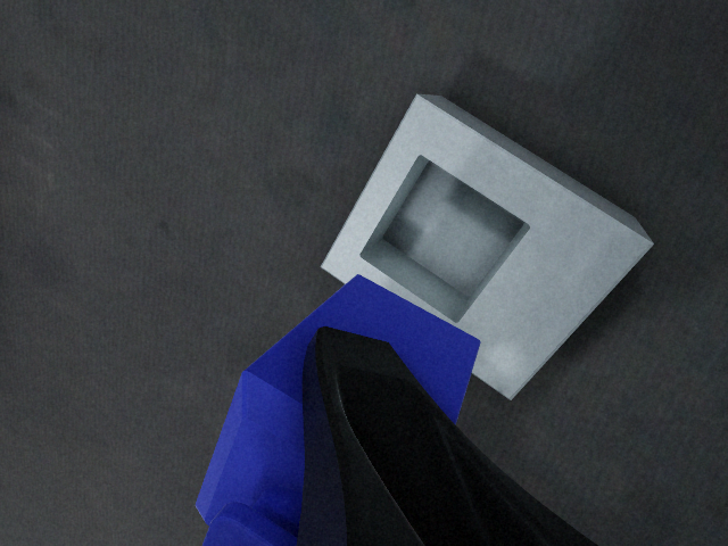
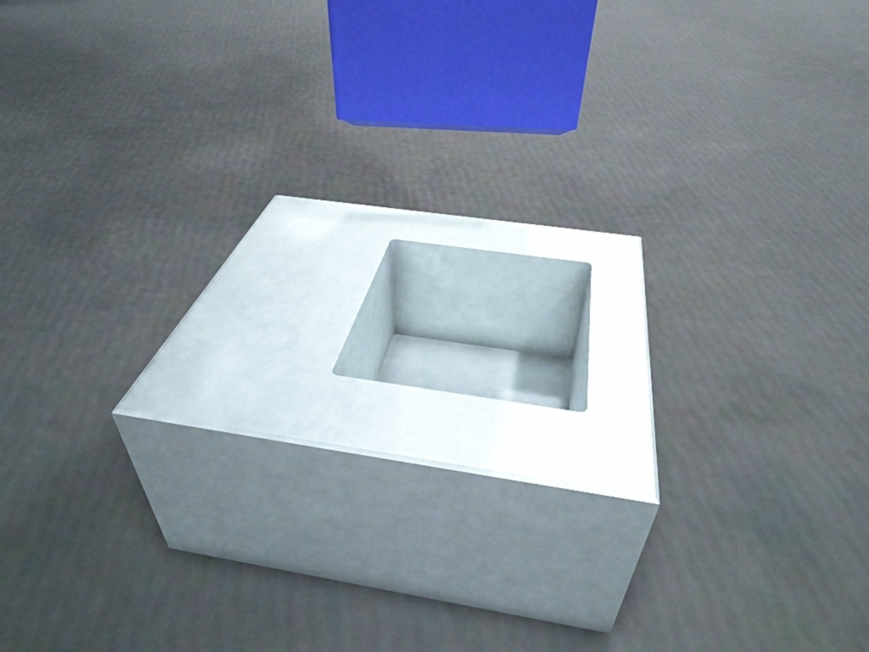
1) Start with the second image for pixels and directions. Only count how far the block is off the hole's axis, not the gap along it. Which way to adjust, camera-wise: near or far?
Near.
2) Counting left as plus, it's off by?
6 mm
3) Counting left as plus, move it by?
-6 mm
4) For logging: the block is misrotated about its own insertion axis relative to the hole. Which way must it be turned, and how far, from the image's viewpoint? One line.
clockwise 7 degrees
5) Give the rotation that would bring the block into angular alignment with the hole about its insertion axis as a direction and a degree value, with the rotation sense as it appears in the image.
clockwise 7 deg
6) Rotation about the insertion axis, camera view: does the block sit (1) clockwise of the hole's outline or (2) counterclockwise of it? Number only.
2
